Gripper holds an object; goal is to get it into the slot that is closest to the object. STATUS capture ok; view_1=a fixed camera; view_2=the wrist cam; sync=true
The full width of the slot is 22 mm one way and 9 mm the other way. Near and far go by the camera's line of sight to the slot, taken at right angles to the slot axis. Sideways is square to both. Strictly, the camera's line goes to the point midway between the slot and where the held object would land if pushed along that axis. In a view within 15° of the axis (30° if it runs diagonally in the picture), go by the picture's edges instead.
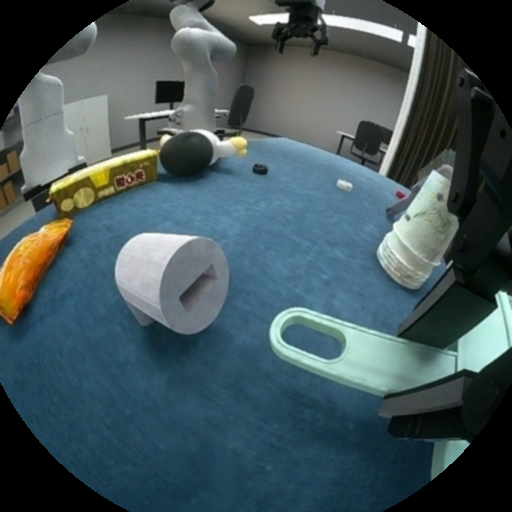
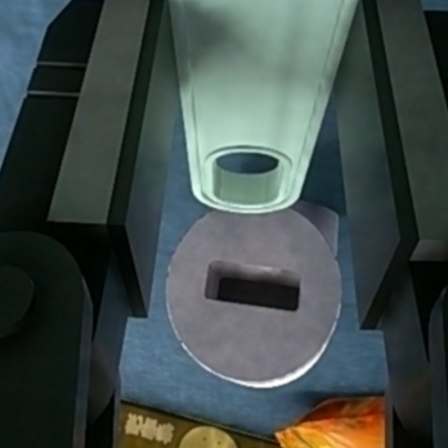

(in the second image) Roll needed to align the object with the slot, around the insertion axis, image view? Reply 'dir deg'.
cw 6
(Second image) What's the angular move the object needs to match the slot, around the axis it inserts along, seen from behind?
6 degrees clockwise
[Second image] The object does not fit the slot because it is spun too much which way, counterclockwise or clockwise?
counterclockwise
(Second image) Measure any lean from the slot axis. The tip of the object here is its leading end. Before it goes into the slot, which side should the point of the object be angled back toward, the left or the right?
It should be angled back toward the right.
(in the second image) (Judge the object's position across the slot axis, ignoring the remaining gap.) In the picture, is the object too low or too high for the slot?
It's too high in the picture.
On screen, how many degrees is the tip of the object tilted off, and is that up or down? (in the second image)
7°, down
